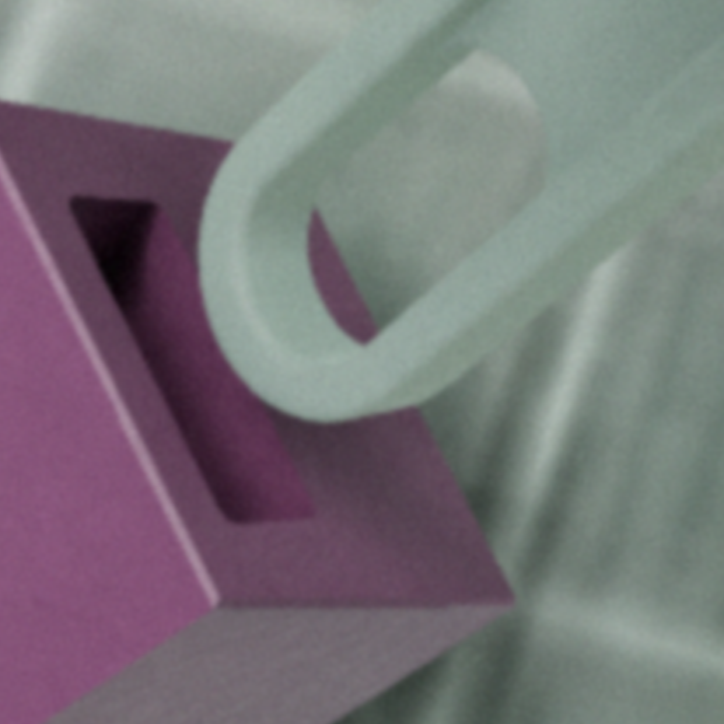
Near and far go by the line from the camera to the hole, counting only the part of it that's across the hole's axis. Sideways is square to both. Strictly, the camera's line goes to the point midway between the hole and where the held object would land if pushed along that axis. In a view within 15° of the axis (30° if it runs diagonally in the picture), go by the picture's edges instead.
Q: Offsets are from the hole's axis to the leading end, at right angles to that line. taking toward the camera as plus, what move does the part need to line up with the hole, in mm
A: +4 mm

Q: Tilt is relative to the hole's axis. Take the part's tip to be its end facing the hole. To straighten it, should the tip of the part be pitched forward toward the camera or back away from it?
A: The tip should be pitched forward toward the camera.

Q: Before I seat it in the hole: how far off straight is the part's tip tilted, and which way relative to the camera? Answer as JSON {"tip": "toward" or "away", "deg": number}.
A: {"tip": "away", "deg": 11}

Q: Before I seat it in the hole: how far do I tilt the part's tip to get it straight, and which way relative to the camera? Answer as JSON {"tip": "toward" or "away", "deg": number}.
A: {"tip": "toward", "deg": 11}

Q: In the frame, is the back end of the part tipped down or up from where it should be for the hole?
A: up

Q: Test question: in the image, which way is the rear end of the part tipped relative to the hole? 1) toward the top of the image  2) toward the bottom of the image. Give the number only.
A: 1

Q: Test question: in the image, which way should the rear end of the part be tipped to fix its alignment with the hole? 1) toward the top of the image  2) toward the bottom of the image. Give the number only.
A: 2

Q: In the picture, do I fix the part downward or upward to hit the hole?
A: Fix it upward in the picture.

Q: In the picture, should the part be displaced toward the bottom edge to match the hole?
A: No

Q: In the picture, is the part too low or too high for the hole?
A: It's too low in the picture.
